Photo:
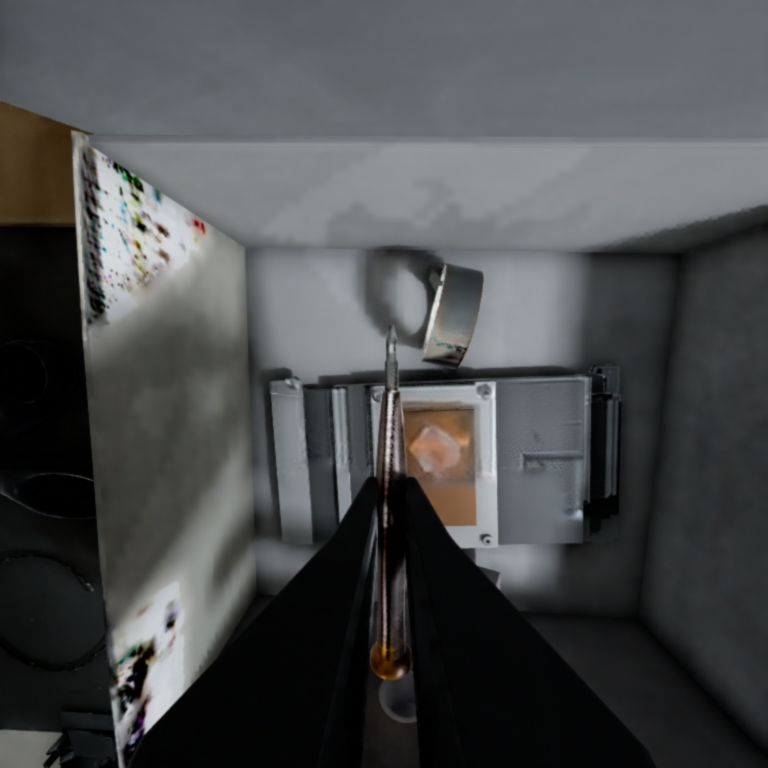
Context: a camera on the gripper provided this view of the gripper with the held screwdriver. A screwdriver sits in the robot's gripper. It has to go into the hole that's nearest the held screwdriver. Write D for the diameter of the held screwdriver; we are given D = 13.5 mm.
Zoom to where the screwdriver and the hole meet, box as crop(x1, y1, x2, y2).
crop(250, 488, 530, 768)
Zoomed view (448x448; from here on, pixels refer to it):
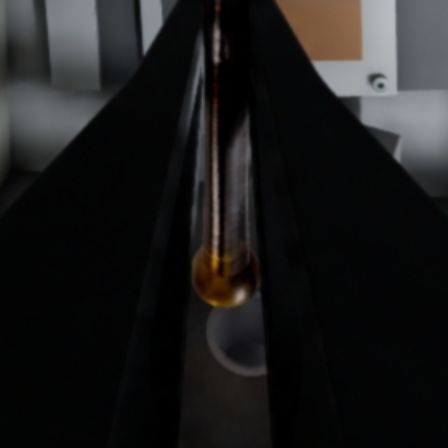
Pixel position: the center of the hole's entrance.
[249, 329]
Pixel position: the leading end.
[225, 281]
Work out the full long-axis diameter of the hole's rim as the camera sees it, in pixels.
73
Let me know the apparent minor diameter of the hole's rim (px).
69
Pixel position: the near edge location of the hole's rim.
[250, 367]
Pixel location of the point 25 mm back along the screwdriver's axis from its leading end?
[225, 164]
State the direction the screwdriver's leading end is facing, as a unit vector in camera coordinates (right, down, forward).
[0.00, 1.00, 0.10]
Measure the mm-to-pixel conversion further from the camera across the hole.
4.7
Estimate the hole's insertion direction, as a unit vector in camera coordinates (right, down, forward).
[0.00, 1.00, 0.10]
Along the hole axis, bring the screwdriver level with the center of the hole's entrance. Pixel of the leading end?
[225, 350]
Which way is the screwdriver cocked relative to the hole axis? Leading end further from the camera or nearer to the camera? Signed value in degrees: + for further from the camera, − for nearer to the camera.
0
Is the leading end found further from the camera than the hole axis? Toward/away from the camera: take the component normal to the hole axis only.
No
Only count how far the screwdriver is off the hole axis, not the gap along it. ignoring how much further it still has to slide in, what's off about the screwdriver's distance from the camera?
it's too close
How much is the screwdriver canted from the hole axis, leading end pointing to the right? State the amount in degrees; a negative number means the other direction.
0
